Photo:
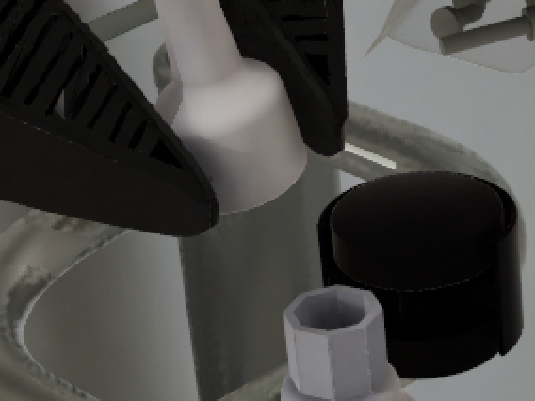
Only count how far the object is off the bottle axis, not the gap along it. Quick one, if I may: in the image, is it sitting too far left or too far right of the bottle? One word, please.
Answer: left

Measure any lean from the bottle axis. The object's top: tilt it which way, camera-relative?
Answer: Away from the camera.

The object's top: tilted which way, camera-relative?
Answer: Toward the camera.

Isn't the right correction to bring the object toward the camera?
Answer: No

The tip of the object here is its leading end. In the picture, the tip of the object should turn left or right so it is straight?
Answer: left

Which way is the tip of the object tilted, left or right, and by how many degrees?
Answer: Right, 9 degrees

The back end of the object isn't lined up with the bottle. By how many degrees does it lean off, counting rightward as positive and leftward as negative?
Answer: -9°
